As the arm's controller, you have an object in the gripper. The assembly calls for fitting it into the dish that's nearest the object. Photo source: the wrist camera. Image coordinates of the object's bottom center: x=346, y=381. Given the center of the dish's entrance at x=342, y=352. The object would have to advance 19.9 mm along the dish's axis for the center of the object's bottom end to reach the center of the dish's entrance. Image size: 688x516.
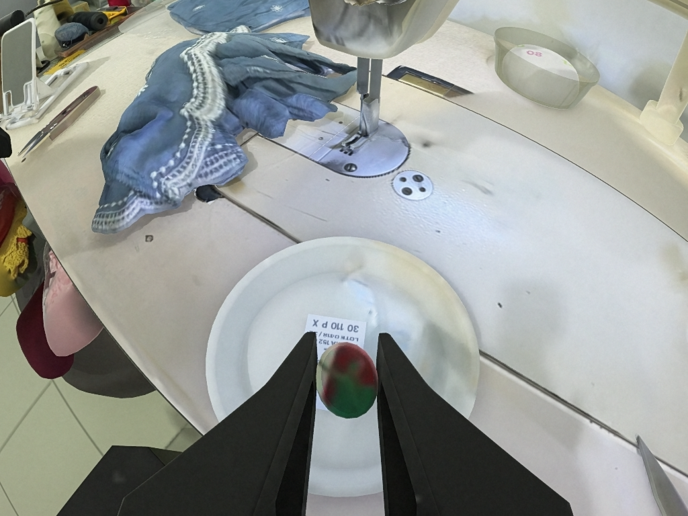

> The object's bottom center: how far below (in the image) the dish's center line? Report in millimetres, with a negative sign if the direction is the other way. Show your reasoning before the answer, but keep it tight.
Bottom at x=346, y=381, dish at x=342, y=352
Gap along the axis ≈ 19.9 mm
Pushed straight in, it lands at x=345, y=393
Its miss has a component of 41.2 px toward the bottom of the picture
Scale that way ≈ 2.53 px/mm
Offset = 41.2 / 2.53 = 16.3 mm
So: 16.3

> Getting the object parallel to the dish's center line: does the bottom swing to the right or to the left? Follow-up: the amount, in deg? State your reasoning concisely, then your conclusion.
Bottom at x=346, y=381
10 mm back along its center line: x=346, y=378
If it were straight, that would be at x=346, y=374
The difference has a component of 0.5 px to the left
At about 3.45 px/mm, that's 0.5 / 3.45 = 0.1 mm
Its rear end leans asin(0.1 / 10) = 1° that way, so its bottom points to the right
So: left, 1°

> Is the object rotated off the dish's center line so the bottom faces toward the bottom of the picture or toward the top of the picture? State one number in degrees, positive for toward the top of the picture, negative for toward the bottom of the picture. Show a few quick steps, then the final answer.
Bottom at x=346, y=381
10 mm back along its center line: x=346, y=378
If it were straight, that would be at x=346, y=374
The difference has a component of 4.0 px toward the bottom of the picture
At about 3.29 px/mm, that's 4.0 / 3.29 = 1.2 mm
Its rear end leans asin(1.2 / 10) = 7° that way, so its bottom points toward the top of the picture
So: 7
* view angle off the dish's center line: 17°
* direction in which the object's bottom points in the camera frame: [0.01, 0.43, 0.90]
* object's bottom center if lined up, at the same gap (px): x=342, y=334
